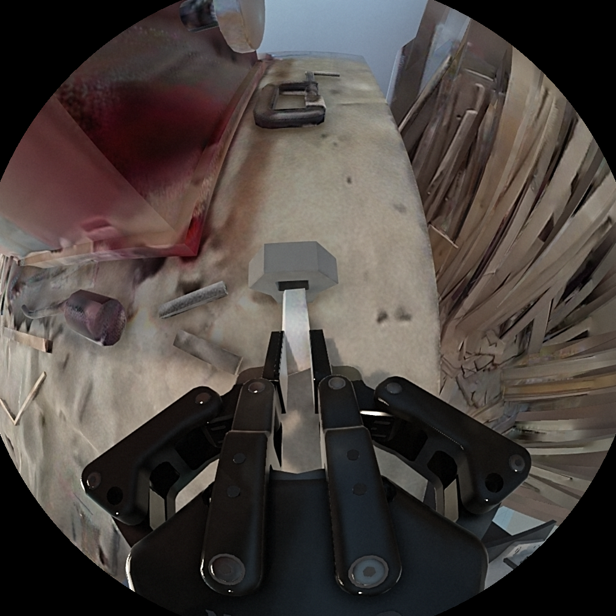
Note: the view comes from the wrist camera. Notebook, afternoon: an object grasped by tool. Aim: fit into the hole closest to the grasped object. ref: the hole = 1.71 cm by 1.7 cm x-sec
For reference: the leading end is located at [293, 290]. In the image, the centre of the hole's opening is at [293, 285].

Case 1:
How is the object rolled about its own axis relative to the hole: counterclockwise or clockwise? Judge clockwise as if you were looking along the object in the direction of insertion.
Clockwise
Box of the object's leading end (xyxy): [282, 287, 305, 293]
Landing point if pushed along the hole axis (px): [293, 289]
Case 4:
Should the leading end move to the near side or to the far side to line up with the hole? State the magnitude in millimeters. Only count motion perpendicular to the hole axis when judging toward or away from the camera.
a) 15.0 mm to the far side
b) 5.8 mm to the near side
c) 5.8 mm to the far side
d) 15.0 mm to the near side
b
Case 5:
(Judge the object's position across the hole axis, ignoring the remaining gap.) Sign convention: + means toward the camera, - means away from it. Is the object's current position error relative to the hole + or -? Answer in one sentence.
The error is -.
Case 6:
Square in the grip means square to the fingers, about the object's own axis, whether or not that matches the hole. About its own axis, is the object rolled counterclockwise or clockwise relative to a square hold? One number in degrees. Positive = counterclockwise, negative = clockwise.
-11
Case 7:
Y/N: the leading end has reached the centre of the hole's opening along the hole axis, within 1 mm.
Yes
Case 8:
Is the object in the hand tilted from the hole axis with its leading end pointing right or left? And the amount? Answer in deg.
0 deg
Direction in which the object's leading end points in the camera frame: [-0.06, -0.98, 0.17]
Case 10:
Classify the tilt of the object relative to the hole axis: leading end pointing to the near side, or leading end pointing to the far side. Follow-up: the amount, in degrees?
Near side, 2 deg
